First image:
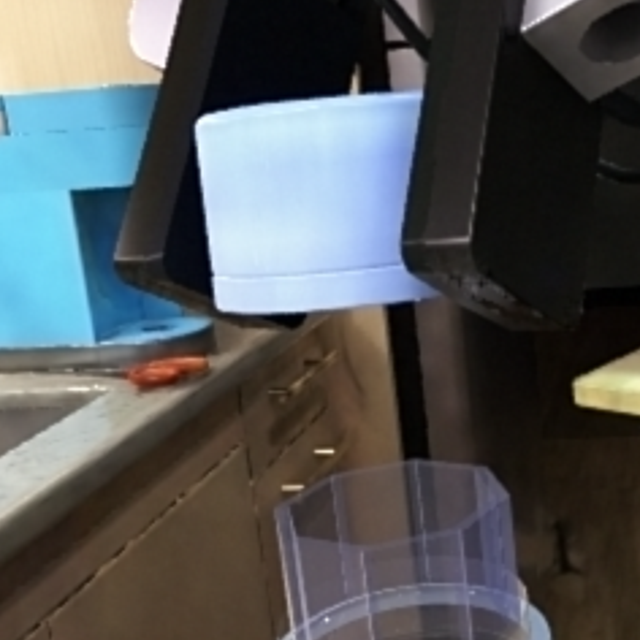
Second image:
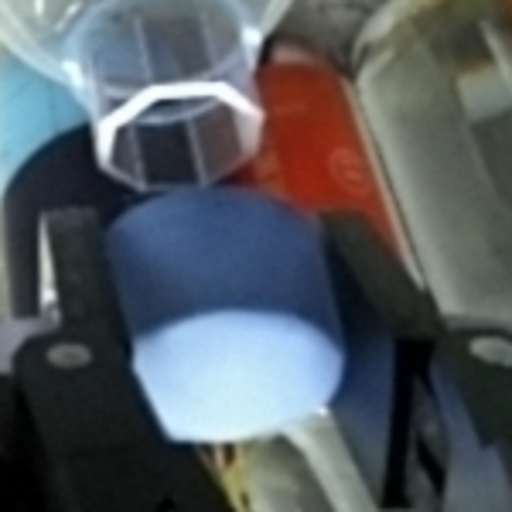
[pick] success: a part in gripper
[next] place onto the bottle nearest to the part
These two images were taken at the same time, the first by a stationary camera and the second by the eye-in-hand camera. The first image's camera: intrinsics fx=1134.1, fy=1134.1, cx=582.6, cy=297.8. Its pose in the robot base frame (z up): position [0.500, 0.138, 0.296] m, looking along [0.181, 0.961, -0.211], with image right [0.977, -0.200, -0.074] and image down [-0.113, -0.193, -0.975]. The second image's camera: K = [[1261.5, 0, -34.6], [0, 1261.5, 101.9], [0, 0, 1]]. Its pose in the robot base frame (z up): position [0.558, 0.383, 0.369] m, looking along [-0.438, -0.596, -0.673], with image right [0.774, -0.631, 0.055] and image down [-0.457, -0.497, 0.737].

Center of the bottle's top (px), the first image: (391, 501)
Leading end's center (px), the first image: (371, 289)
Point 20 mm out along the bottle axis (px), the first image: (369, 314)
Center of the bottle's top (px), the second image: (180, 141)
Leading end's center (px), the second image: (204, 261)
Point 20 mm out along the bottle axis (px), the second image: (205, 254)
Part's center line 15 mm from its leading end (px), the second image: (220, 356)
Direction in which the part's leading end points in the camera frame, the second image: [0.00, -0.69, 0.72]
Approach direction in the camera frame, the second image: [-0.05, -0.74, 0.67]
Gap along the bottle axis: 22.3 mm
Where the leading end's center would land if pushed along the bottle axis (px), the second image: (176, 134)
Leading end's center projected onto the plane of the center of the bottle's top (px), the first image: (394, 495)
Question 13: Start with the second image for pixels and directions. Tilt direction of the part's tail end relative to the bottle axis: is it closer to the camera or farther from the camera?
Closer
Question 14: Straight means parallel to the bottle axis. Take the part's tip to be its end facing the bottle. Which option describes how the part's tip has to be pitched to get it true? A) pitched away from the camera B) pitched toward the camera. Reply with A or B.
B
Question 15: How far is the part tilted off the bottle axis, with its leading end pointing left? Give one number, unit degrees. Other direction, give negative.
-2.3
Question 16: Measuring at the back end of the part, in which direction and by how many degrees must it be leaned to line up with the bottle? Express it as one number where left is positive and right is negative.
-2.3°
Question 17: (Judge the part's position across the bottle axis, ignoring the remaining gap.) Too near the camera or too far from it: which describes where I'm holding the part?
Too near the camera.
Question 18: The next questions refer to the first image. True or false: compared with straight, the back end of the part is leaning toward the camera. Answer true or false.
false
